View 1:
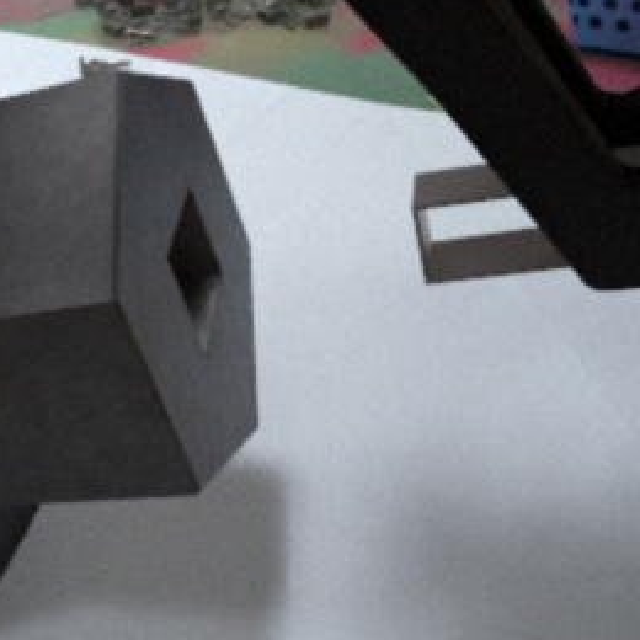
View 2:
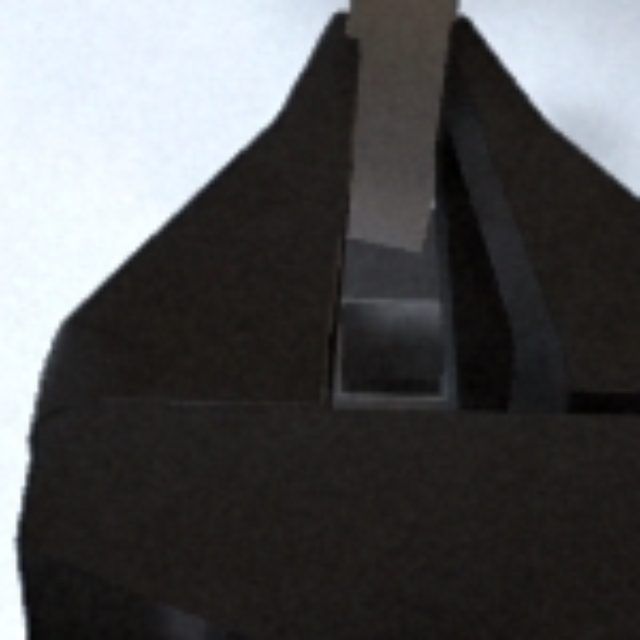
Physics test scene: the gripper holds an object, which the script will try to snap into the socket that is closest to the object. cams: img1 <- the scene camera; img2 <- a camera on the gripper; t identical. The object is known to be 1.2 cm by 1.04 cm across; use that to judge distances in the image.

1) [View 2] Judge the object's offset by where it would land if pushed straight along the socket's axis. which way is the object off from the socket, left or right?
left
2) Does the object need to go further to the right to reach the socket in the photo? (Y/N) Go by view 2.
Y
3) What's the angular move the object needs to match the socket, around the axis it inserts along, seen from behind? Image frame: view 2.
13 degrees counterclockwise
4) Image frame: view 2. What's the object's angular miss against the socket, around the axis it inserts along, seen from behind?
13 degrees clockwise
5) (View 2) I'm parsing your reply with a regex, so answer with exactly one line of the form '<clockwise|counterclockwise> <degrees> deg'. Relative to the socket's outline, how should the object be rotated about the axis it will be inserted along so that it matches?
counterclockwise 13 deg
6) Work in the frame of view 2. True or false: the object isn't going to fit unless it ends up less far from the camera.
True
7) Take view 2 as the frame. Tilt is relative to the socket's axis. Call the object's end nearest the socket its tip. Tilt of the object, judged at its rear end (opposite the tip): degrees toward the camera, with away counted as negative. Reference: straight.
-2°
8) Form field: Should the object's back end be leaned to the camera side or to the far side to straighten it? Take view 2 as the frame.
The back end should be leaned 2° to the camera side.
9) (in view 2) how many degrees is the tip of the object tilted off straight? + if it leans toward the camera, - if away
+2°
